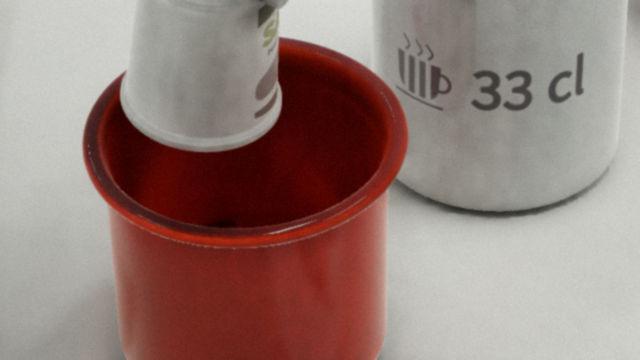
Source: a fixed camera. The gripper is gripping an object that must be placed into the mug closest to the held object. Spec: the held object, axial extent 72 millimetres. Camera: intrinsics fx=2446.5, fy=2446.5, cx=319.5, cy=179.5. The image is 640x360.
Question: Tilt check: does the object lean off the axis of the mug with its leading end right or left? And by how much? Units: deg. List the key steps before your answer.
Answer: Leading end at (201, 99)
30 mm back along its center line: (207, 16)
If it were straight, that would be at (195, 13)
The difference has a component of 12.0 px right
At about 3.65 px/mm, that's 12.0 / 3.65 = 3.3 mm
Its tail end leans asin(3.3 / 30) = 6° that way, so its leading end points left
=> Left, 6°
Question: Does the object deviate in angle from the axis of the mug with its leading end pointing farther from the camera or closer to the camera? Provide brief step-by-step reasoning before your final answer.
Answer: If it were straight, the object would be seen about 52° from end-on
It's seen about 50° from end-on
Its tail end leans 52 - 50 = 2° closer to the camera, so its leading end points farther from the camera
=> Farther
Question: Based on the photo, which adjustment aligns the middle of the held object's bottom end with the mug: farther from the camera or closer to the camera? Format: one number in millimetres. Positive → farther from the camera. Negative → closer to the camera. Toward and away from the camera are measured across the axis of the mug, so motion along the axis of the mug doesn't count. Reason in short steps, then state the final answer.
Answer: Leading end at (201, 99), mug at (246, 131)
Gap along the axis ≈ 7.1 mm
Pushed straight in, it lands at (202, 119)
Its miss has a component of 15.3 px farther from the camera
Scale that way ≈ 2.2 px/mm
Offset = 15.3 / 2.2 = 7.0 mm
=> -7.0
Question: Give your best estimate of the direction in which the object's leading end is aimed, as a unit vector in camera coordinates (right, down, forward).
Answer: [-0.09, 0.74, 0.67]
